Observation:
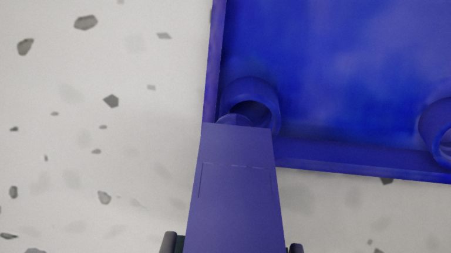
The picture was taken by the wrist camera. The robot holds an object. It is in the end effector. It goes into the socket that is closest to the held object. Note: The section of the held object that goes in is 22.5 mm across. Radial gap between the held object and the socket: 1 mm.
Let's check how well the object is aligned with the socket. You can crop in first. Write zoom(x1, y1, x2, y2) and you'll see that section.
zoom(150, 50, 330, 230)
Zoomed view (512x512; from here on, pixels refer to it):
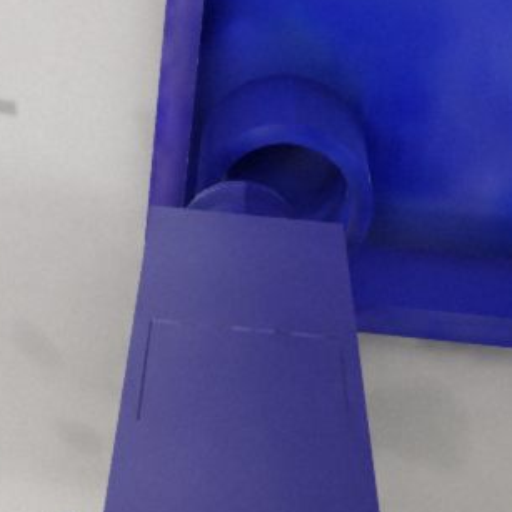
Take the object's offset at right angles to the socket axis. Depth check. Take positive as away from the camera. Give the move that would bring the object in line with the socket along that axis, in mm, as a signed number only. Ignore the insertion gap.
+3
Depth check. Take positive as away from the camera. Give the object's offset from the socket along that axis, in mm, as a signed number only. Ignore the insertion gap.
-3
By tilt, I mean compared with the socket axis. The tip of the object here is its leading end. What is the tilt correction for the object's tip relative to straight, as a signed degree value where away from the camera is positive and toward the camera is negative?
-2°
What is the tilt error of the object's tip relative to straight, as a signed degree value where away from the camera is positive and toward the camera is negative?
+2°
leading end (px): (239, 233)
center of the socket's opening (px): (283, 205)
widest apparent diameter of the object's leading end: 119 px
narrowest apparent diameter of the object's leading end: 107 px
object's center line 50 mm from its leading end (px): (235, 378)
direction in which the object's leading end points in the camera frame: [0.02, -0.41, 0.91]
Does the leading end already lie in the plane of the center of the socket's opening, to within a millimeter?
no
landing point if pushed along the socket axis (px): (240, 193)
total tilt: 2 degrees
